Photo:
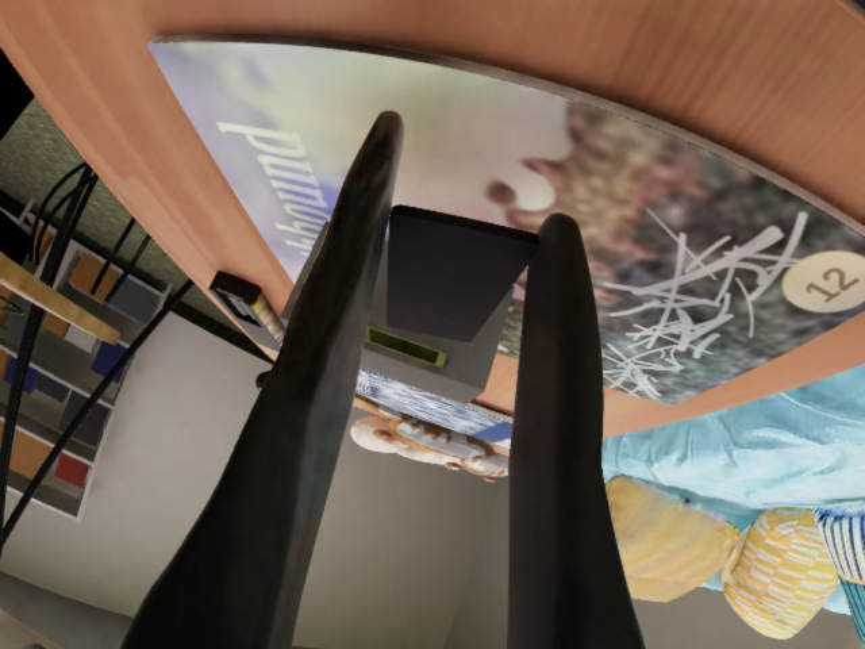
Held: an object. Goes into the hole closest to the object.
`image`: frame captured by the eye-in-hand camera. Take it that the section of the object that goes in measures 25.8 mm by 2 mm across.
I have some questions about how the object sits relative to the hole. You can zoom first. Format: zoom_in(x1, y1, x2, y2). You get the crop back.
zoom_in(240, 160, 550, 470)
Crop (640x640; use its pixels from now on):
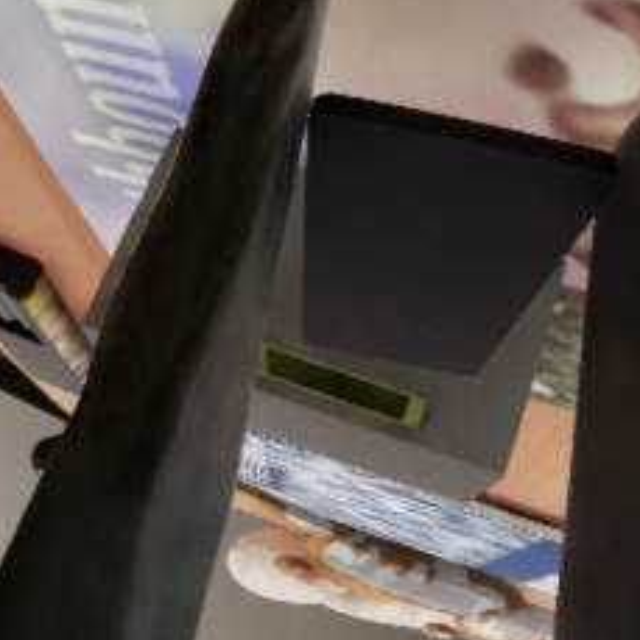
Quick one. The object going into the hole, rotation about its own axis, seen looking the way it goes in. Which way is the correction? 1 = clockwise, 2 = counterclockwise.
1
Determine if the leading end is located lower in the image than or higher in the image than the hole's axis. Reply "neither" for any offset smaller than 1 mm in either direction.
lower
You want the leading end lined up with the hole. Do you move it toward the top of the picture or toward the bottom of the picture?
up
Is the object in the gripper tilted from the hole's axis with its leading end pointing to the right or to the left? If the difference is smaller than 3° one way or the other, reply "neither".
neither
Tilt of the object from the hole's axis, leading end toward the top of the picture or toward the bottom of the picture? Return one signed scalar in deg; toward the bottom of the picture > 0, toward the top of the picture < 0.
-1.4
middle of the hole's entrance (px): (333, 383)
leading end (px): (390, 355)
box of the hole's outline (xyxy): [257, 346, 410, 421]
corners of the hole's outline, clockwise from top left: (266, 346), (410, 397), (402, 421), (257, 370)
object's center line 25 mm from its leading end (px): (409, 300)
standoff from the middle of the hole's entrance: 39.0 mm
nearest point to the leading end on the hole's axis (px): (347, 315)
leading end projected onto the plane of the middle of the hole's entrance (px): (368, 415)
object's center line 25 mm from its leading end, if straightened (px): (412, 295)
